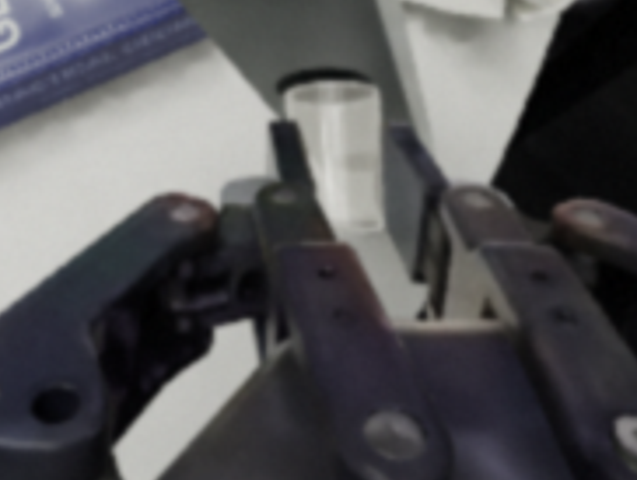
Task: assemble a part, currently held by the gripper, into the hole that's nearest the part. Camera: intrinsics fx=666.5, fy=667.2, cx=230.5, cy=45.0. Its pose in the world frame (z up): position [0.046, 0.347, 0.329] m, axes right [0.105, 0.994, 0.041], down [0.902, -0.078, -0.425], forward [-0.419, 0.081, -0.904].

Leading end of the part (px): (331, 93)
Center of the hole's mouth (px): (323, 87)
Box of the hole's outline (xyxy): [275, 67, 372, 103]
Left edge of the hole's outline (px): (275, 88)
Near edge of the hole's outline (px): (322, 68)
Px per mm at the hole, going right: 3.8
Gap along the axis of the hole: 2.0 mm
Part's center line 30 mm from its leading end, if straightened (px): (337, 209)
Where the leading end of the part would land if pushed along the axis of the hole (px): (331, 86)

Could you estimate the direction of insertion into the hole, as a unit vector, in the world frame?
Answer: [-0.99, 0.13, 0.00]

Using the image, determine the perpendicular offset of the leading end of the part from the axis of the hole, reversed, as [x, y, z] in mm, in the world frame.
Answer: [-0.3, -2.0, -0.7]

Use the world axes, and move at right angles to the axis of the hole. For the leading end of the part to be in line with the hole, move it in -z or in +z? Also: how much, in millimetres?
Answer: Can't tell exactly from this view: probably between 7.0 mm -z and 3.0 mm +z. I'd look again from closer, or from another side.

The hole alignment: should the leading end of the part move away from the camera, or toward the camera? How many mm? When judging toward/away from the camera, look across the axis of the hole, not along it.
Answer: Unclear from this view: probably between 8.0 mm toward and 3.0 mm away. I'd look again from closer, or from another side.

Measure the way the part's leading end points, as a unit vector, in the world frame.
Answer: [-0.99, 0.11, 0.10]

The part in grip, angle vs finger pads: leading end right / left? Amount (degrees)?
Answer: 0 deg
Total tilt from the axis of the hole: 6 deg
